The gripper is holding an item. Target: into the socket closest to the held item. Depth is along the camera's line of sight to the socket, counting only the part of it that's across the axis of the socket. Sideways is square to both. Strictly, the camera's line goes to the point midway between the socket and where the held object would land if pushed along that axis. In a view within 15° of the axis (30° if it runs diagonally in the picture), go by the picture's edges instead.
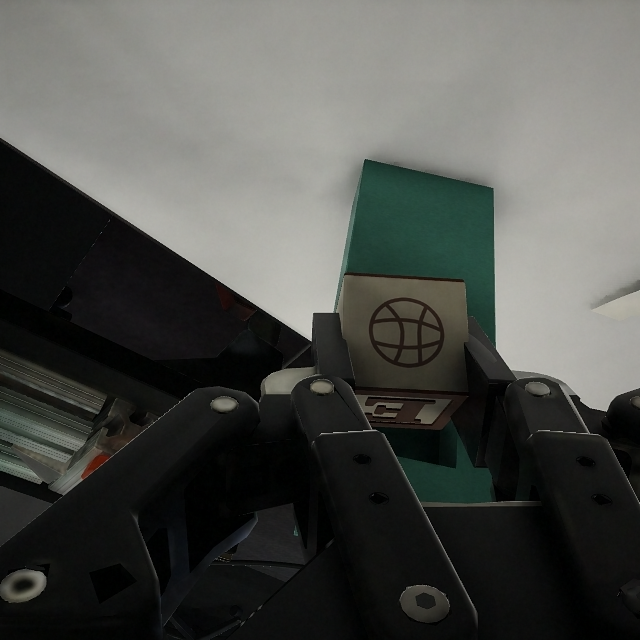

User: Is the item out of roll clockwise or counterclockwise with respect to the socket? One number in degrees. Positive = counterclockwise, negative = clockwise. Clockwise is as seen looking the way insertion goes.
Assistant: 8
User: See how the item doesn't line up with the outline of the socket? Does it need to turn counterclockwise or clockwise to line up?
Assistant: clockwise
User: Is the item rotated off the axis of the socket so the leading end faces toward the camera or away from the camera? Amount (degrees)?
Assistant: 14 degrees away
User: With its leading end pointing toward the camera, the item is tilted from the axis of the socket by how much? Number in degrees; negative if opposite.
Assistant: -14
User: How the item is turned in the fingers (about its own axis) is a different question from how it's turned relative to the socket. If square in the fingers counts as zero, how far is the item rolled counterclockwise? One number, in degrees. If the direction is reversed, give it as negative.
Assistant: -3
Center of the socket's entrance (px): (405, 408)
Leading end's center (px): (385, 374)
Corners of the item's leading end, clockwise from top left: (332, 321), (437, 327), (441, 430), (330, 424)
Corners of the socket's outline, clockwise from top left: (358, 353), (458, 375), (456, 468), (345, 445)
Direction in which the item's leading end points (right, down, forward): [-0.07, 0.41, 0.91]
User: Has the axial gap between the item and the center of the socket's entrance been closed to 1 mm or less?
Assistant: No
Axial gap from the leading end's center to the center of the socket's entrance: 0.012 m
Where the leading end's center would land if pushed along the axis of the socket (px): (375, 397)
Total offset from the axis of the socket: 0.009 m
